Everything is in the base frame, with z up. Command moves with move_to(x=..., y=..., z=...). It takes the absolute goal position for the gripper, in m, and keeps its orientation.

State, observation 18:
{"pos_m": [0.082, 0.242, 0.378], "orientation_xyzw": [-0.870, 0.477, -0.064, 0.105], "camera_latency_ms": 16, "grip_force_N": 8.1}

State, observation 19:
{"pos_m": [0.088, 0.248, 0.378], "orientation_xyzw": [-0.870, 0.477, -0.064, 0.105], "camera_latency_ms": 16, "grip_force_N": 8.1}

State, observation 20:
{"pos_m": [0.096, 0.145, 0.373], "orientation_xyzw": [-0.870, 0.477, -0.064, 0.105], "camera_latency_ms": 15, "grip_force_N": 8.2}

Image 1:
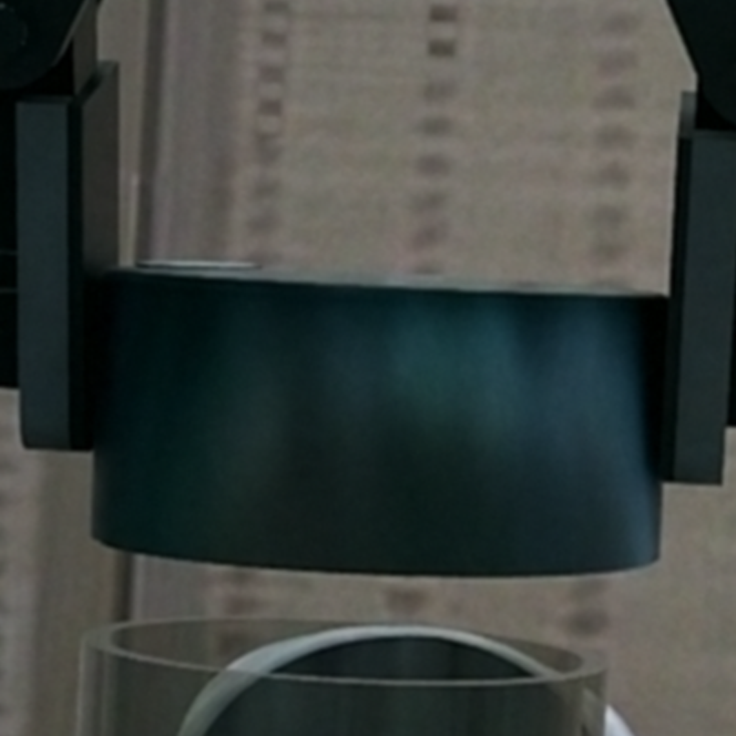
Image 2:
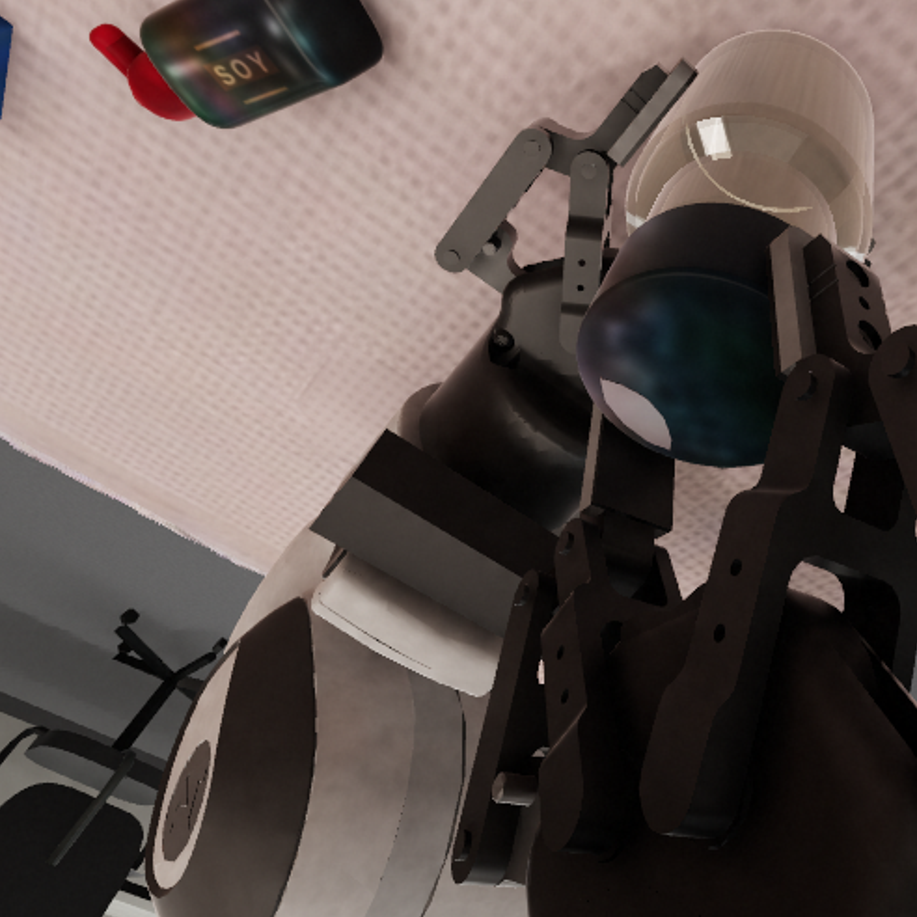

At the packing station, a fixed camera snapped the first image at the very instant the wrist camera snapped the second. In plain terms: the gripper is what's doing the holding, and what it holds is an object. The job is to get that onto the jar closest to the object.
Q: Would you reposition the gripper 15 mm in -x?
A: move_to(x=0.081, y=0.145, z=0.373)
